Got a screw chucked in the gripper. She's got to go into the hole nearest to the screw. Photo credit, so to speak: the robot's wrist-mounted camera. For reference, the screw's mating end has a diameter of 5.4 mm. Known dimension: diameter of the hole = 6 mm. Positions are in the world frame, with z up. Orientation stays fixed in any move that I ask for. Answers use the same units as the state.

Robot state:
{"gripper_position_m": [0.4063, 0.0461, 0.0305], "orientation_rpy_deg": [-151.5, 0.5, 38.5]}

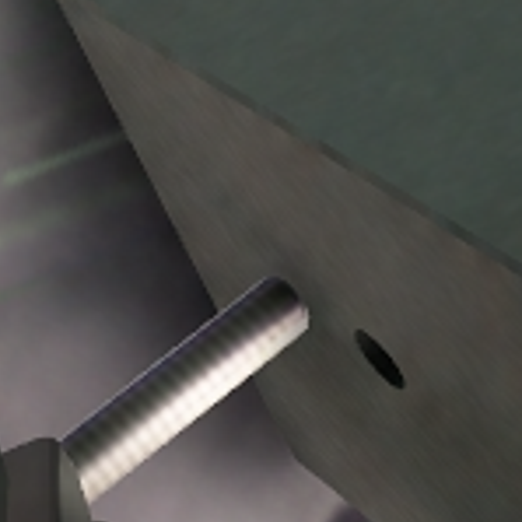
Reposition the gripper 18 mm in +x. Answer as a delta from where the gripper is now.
[0.0180, 0.0000, 0.0000]
